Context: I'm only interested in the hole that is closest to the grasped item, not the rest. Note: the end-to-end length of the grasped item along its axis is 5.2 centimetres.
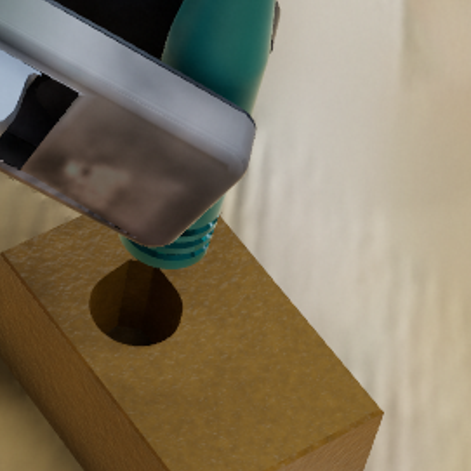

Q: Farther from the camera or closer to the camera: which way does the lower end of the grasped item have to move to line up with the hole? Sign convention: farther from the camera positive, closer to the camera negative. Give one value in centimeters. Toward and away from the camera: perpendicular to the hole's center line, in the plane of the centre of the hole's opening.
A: 0.72
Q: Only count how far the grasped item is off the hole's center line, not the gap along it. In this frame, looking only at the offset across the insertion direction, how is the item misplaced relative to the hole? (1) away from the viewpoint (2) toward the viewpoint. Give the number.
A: 2
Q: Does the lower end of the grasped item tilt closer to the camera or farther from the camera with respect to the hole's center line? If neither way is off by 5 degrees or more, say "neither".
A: neither
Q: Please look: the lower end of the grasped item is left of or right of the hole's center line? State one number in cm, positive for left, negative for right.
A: -0.17
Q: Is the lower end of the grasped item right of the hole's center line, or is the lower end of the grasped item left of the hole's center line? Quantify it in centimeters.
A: 0.17 cm right
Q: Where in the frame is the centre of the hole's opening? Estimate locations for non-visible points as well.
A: [136, 302]
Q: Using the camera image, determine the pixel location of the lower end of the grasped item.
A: [164, 228]
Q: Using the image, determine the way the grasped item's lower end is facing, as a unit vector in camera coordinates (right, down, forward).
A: [-0.18, 0.59, 0.79]
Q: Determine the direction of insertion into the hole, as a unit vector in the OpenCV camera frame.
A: [-0.12, 0.60, 0.79]
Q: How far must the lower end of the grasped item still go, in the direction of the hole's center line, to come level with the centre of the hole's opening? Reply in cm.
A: 2.58 cm
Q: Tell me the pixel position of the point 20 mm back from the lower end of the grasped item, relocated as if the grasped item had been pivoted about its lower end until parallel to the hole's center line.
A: [185, 124]
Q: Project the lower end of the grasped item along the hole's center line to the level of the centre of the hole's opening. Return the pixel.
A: [140, 347]
